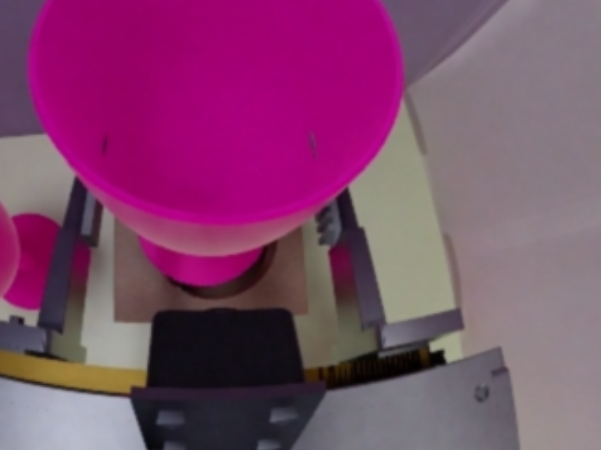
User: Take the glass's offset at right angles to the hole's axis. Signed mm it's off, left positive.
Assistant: 7 mm
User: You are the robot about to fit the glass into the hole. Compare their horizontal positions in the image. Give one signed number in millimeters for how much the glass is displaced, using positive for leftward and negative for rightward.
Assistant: +7 mm
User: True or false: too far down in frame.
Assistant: False
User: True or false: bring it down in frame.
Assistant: True
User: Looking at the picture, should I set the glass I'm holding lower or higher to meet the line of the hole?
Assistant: lower
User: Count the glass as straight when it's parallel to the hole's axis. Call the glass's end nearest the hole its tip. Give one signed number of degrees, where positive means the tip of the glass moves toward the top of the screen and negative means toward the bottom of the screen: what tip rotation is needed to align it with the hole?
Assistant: 5
